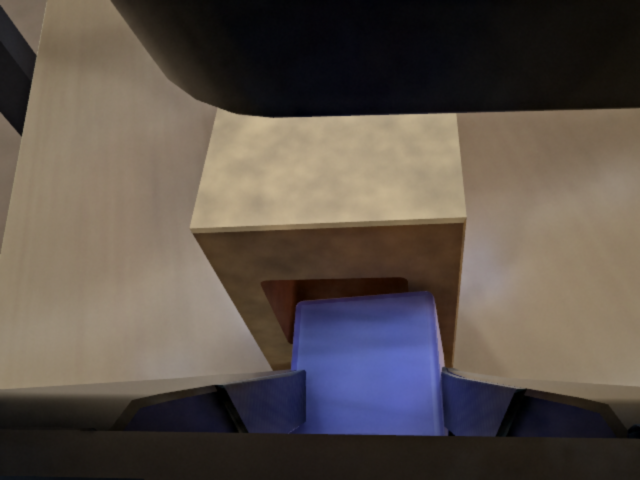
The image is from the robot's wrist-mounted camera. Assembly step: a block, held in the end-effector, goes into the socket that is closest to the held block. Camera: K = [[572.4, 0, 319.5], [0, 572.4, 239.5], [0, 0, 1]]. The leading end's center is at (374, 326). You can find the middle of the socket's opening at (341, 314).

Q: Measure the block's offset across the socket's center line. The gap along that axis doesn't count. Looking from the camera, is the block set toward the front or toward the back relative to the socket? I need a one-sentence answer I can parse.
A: It is set toward the back.
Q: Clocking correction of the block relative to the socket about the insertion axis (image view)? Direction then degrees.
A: CW 5.0 deg
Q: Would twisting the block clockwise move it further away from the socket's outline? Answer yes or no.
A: No
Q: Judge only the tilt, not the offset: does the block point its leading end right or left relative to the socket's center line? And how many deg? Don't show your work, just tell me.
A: left, 1.0°
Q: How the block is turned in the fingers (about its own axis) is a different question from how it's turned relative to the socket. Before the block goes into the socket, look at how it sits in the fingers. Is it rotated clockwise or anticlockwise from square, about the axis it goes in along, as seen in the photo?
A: It's rotated anticlockwise from square.
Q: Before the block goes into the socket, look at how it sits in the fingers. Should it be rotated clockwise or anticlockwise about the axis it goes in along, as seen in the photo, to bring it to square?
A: It should be rotated clockwise.
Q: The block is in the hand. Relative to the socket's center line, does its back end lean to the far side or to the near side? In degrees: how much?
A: near side, 1.3°
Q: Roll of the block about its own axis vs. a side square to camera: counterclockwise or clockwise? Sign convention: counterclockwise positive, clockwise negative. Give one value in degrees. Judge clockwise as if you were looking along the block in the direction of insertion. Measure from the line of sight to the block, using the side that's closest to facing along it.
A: 9.2
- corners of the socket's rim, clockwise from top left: (258, 280), (407, 276), (411, 343), (289, 344)
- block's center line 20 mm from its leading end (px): (374, 420)
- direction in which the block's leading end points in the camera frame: [0.05, -0.81, 0.58]
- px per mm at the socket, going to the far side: 2.2
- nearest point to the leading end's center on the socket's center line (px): (341, 318)
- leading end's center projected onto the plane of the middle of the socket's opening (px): (374, 323)
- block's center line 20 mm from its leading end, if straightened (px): (372, 421)
